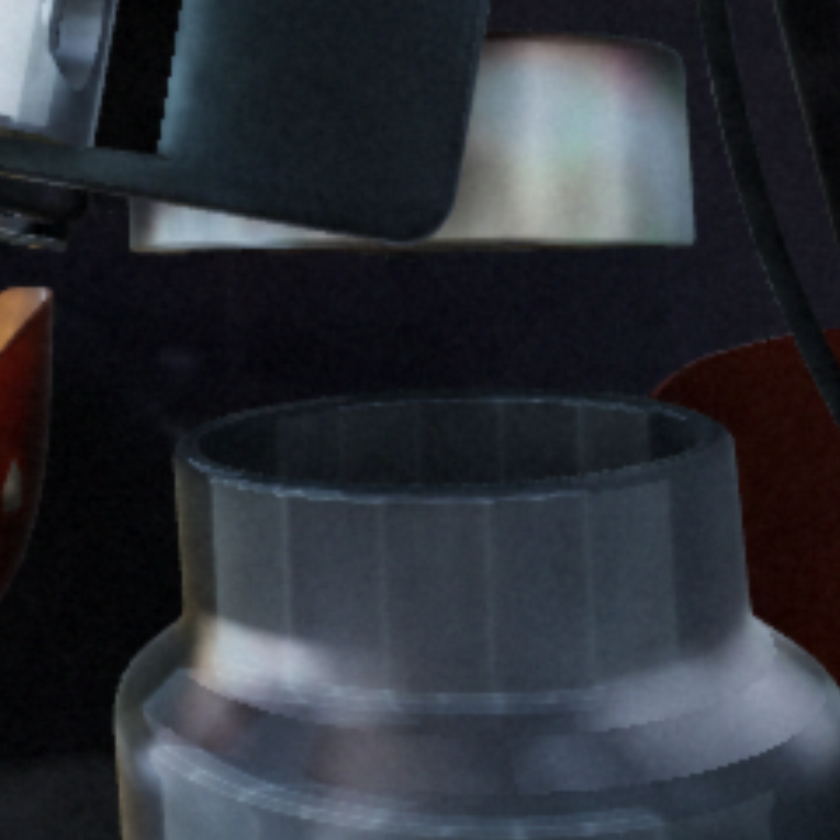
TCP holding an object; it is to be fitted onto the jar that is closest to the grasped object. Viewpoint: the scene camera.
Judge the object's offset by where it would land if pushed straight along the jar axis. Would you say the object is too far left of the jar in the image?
Yes

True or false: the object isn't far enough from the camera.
False

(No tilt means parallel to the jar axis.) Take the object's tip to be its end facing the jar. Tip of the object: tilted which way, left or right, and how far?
2.6° to the left

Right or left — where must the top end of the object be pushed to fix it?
It must be pushed to the left.

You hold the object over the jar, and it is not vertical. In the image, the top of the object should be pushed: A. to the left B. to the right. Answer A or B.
A

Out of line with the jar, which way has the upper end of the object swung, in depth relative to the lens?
Away from the lens

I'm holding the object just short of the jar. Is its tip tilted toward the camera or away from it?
Toward the camera.

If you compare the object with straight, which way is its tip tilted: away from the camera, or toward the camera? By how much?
Toward the camera, 4.5 degrees
